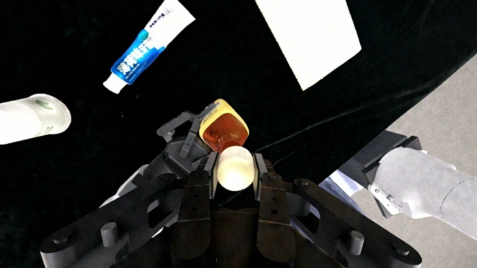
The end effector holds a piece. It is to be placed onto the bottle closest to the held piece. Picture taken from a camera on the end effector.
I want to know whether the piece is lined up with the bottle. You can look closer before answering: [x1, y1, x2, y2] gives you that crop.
[180, 90, 280, 190]
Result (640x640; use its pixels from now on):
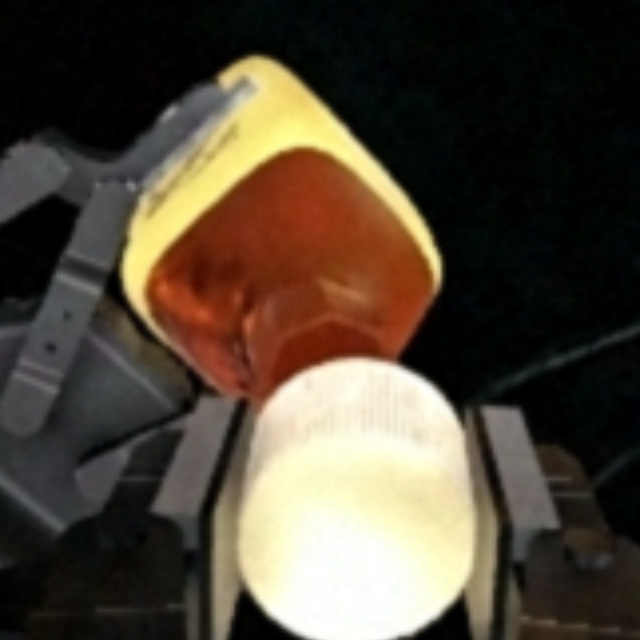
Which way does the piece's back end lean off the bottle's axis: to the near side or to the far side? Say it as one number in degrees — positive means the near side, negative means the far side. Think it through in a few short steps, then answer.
Leading end at (360, 458)
20 mm back along its center line: (357, 525)
If it were straight, that would be at (385, 525)
The difference has a component of 8.5 px to the near side
At about 7.01 px/mm, that's 8.5 / 7.01 = 1.2 mm
Its back end leans asin(1.2 / 20) = 3° that way, so its leading end points to the far side
Answer: +3
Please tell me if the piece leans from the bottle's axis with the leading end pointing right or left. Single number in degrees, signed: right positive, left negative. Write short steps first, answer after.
Leading end at (360, 458)
20 mm back along its center line: (357, 525)
If it were straight, that would be at (385, 525)
The difference has a component of 25.8 px left
At about 7.95 px/mm, that's 25.8 / 7.95 = 3.2 mm
Its back end leans asin(3.2 / 20) = 9° that way, so its leading end points right
Answer: +9
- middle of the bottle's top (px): (330, 381)
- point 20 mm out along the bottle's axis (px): (348, 428)
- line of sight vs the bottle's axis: 23 degrees
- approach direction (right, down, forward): [-0.17, -0.28, 0.95]
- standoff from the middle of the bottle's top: 31.1 mm
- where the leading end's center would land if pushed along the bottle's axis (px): (331, 379)
